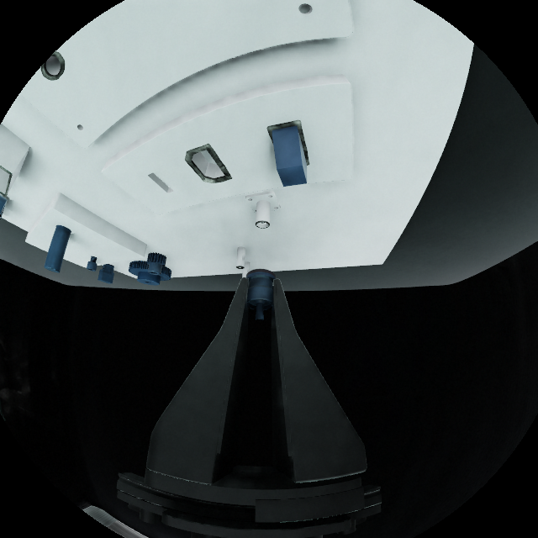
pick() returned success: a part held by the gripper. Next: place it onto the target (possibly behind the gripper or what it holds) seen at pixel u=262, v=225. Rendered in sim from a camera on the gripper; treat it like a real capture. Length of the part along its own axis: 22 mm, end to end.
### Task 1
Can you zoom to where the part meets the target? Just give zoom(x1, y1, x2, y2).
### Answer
zoom(170, 190, 340, 360)
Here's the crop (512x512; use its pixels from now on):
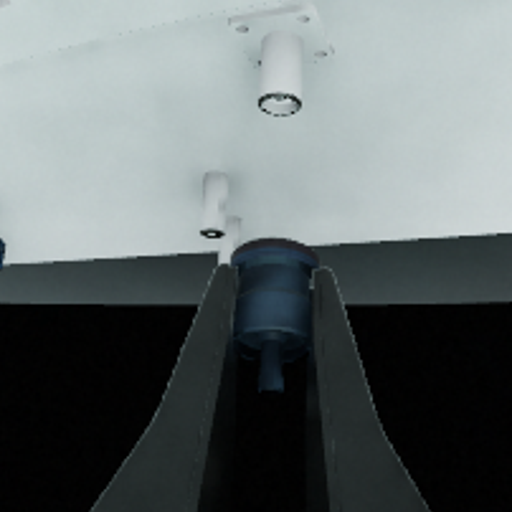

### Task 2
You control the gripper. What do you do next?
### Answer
Swing the part's tail end 16 deg further from the camera, pivoting on its leading end. Move the part 9.7 mm further from the camera. Then push it straight on.

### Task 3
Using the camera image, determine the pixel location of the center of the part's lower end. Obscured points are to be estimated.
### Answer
x=275, y=260

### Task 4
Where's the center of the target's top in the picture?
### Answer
x=279, y=106

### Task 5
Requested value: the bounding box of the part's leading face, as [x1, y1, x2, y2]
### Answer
[229, 235, 320, 282]

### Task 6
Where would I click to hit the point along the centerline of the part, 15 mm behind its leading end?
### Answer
x=271, y=349

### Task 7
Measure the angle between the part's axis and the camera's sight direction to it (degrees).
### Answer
59

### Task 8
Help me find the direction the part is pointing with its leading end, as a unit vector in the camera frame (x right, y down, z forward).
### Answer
[0.01, -0.84, 0.55]

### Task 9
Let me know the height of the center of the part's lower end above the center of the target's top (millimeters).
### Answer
32.9

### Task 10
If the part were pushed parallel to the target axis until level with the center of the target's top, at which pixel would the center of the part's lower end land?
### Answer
x=283, y=79

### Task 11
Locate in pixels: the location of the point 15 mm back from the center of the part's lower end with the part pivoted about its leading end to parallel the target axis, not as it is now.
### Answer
x=271, y=356
